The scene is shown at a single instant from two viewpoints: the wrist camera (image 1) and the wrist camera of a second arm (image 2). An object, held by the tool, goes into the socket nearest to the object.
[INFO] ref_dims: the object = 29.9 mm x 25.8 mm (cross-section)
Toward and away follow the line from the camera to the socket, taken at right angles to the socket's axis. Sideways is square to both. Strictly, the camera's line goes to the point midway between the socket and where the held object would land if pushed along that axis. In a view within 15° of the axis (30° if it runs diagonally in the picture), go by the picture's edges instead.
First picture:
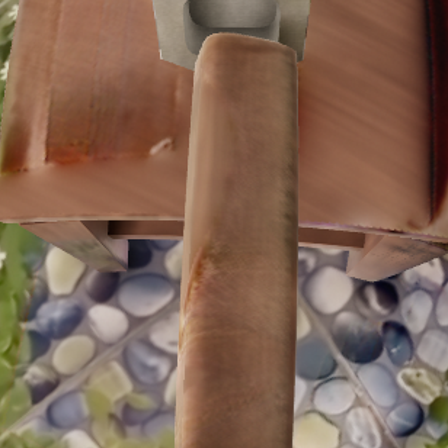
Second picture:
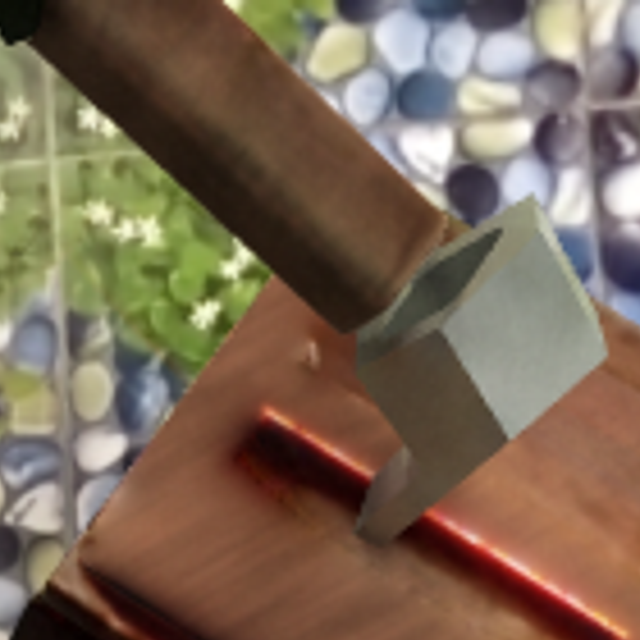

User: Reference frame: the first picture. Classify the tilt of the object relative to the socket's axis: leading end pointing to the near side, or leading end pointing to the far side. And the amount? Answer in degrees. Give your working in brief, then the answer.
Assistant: If it were straight, the object would be seen about 38° from end-on
It's seen about 51° from end-on
Its tail end leans 51 - 38 = 13° to the far side, so its leading end points to the near side
=> 13° to the near side
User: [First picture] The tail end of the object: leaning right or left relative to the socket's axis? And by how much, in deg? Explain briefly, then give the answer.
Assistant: Leading end at (244, 55)
50 mm back along its center line: (241, 185)
If it were straight, that would be at (243, 164)
The difference has a component of 1.5 px left
At about 3.58 px/mm, that's 1.5 / 3.58 = 0.4 mm
Its tail end leans asin(0.4 / 50) = 0° that way
=> 0°
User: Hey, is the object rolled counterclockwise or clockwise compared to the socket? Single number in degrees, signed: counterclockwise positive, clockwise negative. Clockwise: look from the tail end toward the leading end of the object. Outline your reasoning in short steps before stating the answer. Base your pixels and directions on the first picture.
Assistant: Across its leading end, its midline runs from (204, 48) to (283, 63)
Matched to the socket, that would run from (203, 54) to (286, 57)
So it's rolled about 16° clockwise
=> -16
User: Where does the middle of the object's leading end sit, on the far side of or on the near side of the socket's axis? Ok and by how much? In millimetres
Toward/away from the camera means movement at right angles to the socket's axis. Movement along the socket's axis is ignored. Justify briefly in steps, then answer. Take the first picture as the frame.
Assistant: The first picture: leading end at (244, 55), socket at (231, 27)
The second picture: leading end at (398, 286), socket at (438, 286)
Let g be the gap along the axis, d the offset away from the first picture's camera, and s the offset to the right in the first picture
s ≈ 4.4 mm
In the first picture it looks 9.6 mm out along the axis: 0.57 g + 0.82 d - 0.02 s = 9.6
In the second picture it looks 8.0 mm out along the axis: 0.94 g + 0.21 d - 0.27 s = 8.0
Solving: g = 8.4 mm, d = 5.9 mm
=> 5.9 mm to the far side
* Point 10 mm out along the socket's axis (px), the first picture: (231, 43)
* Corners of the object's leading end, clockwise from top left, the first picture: (212, 26), (296, 43), (272, 81), (196, 67)
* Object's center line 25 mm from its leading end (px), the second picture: (340, 231)
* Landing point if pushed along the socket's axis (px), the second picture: (411, 308)
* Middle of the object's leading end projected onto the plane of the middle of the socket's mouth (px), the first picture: (244, 41)
